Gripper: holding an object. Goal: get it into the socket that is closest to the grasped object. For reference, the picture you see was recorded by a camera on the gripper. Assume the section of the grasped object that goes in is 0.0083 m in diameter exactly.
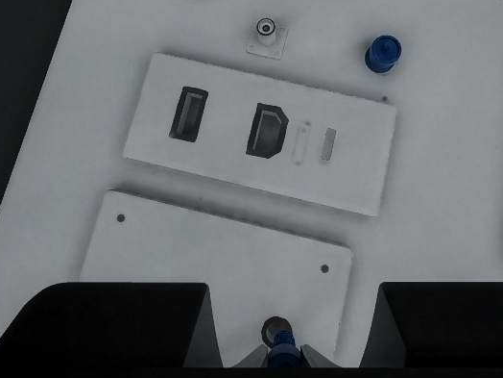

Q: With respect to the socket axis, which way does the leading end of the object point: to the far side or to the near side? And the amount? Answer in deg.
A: 0 deg

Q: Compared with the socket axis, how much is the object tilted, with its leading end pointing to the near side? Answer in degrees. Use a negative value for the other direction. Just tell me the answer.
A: 0

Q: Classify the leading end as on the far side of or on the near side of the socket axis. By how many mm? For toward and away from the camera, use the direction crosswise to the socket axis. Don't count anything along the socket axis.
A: near side, 0.3 mm

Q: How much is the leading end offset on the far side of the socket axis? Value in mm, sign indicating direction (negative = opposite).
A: -0.3

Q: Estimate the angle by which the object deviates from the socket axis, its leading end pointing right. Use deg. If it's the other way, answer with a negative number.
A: -1

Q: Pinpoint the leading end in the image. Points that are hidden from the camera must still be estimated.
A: (284,341)

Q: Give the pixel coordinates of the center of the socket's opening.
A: (276,333)

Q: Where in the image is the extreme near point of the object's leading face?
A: (284,329)

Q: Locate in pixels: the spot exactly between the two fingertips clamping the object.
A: (282,355)

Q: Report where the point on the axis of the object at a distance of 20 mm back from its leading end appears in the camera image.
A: (284,363)

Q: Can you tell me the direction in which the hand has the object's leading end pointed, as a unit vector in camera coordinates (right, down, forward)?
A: [0.00, 0.19, 0.98]

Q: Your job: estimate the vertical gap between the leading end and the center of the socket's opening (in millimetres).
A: 9.8 mm

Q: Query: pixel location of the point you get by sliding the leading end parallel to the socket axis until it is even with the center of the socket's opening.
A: (284,332)
